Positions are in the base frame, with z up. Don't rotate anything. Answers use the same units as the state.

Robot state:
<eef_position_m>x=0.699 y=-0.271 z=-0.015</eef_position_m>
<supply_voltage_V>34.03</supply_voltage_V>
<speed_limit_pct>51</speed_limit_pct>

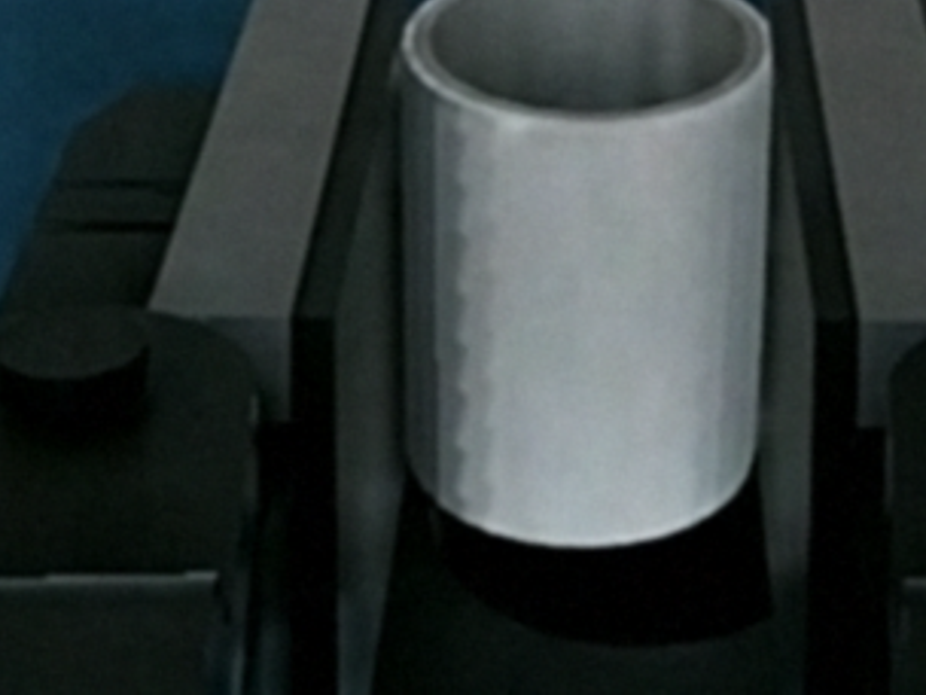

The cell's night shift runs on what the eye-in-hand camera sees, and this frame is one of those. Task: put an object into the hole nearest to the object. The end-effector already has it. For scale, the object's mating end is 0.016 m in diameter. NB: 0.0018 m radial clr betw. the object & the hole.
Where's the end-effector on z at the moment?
-0.015
